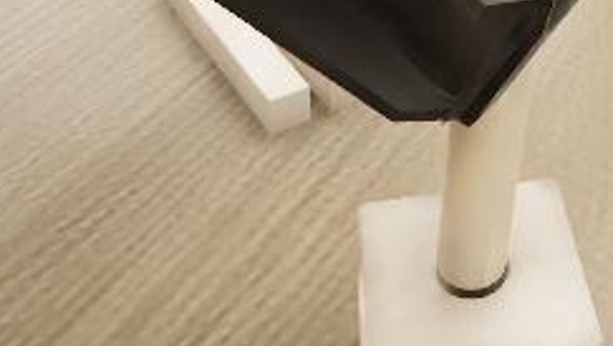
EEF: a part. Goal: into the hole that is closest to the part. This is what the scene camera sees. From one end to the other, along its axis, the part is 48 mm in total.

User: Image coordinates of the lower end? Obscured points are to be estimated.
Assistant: (471, 262)
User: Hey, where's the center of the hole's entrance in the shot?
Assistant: (472, 268)
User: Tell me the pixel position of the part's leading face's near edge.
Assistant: (469, 291)
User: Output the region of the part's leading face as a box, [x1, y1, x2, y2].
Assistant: [435, 234, 506, 291]
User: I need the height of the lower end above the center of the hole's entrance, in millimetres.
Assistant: 1.6 mm
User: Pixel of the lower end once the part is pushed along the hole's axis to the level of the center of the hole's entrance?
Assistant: (470, 270)
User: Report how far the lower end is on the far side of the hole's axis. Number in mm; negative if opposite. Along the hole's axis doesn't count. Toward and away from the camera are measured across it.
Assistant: -0.4
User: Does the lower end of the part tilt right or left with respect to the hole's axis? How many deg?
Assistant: left, 2 degrees
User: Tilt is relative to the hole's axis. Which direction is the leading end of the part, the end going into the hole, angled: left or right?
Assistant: left
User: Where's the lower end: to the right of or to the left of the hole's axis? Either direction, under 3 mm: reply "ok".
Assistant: ok
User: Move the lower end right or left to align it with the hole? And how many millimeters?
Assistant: right, 0.2 mm
